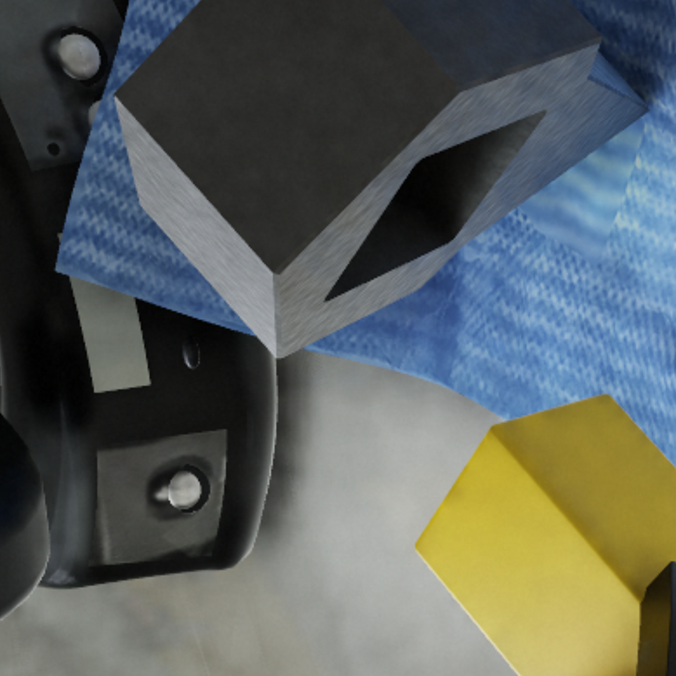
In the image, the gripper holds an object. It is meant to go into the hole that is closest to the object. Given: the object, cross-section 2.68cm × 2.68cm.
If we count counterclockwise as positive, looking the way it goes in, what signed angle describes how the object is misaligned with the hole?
-5°

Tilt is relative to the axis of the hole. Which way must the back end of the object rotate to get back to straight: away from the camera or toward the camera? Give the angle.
Away from the camera, 14°

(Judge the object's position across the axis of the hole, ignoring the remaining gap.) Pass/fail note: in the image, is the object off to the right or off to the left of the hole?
Off to the left

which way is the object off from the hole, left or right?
left

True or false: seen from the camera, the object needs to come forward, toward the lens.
False
